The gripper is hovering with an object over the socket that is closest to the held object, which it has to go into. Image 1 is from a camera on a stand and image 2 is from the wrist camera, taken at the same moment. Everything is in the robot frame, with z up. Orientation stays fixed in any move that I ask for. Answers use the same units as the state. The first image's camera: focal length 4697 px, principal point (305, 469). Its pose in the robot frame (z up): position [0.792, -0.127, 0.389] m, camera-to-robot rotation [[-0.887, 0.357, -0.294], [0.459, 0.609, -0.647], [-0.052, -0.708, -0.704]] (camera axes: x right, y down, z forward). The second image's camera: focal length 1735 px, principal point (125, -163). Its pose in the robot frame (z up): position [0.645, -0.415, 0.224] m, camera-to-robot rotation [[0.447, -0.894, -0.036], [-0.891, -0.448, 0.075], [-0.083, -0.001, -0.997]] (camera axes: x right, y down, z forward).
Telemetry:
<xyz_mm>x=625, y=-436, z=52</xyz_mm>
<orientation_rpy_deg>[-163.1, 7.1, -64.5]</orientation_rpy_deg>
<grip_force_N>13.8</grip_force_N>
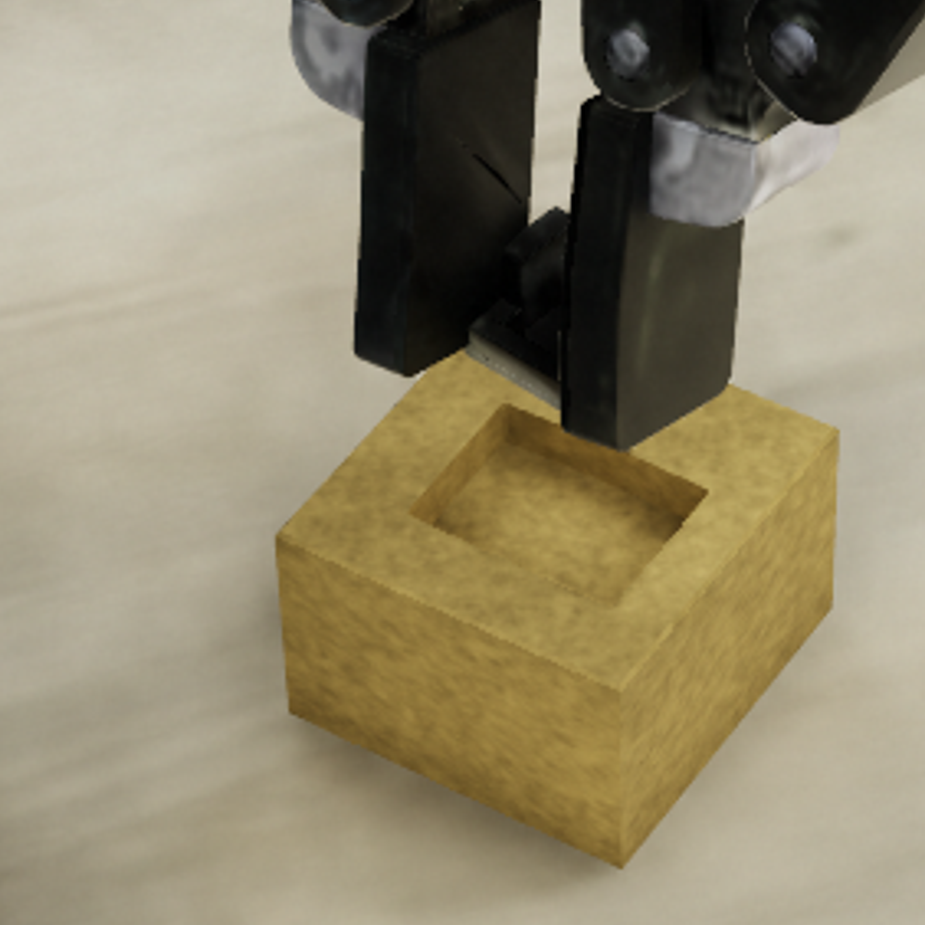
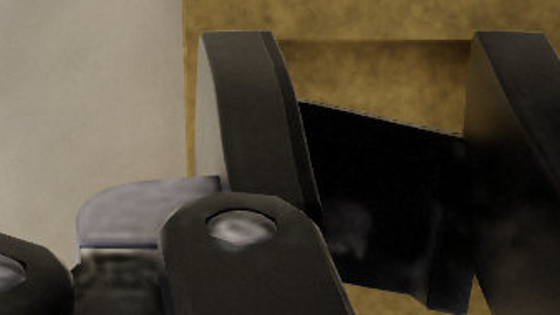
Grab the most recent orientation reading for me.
[-163.1, 7.1, -64.5]
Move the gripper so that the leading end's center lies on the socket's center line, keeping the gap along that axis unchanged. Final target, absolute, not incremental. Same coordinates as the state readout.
x=629, y=-437, z=52
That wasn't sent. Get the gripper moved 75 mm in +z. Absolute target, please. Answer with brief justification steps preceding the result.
Now at x=625, y=-436, z=52
Move by x=0, y=0, z=75
x: 625 + 0 = 625
y: -436 + 0 = -436
z: 52 + 75 = 127
Final answer: x=625, y=-436, z=127
